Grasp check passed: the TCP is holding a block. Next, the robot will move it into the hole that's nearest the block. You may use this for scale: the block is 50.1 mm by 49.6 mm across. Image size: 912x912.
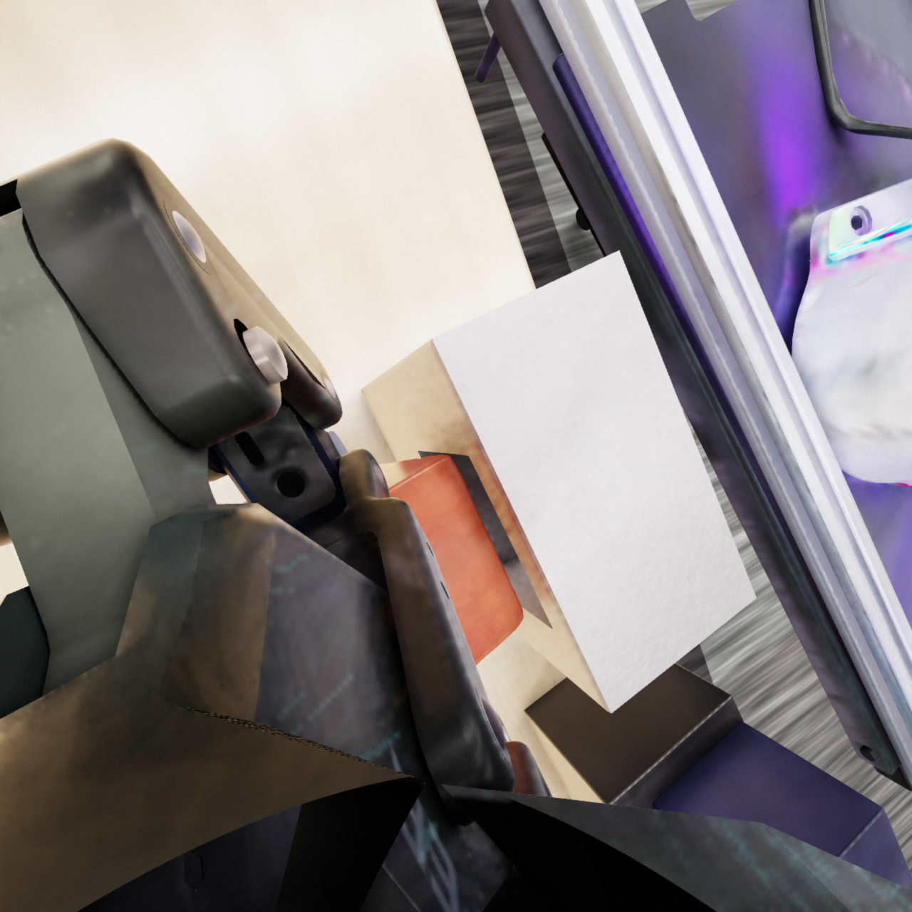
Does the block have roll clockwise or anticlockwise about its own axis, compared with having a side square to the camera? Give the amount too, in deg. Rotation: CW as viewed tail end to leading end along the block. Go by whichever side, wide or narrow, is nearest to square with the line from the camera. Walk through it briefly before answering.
Across its leading end, its midline runs from (408, 458) to (477, 603)
Square to the camera, that would run from (398, 464) to (490, 604)
So it's rolled about 19° clockwise
Answer: 19 degrees clockwise
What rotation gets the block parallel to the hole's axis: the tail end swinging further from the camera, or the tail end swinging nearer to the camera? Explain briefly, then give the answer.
If it were straight, the block would be seen about 80° from end-on
It's seen about 65° from end-on
Its tail end leans 80 - 65 = 15° nearer to the camera, so its leading end points further from the camera
Answer: Further
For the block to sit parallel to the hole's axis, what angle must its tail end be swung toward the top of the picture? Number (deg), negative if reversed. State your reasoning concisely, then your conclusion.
Leading end at (443, 533)
10 mm back along its center line: (417, 551)
If it were straight, that would be at (414, 550)
The difference has a component of 2.0 px toward the bottom of the picture
At about 3.44 px/mm, that's 2.0 / 3.44 = 0.6 mm
Its tail end leans asin(0.6 / 10) = 3° that way, so its leading end points toward the top of the picture
Answer: 3
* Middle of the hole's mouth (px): (476, 528)
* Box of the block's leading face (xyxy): [374, 450, 529, 619]
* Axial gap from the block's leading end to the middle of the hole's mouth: 9.4 mm
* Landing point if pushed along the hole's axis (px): (469, 517)
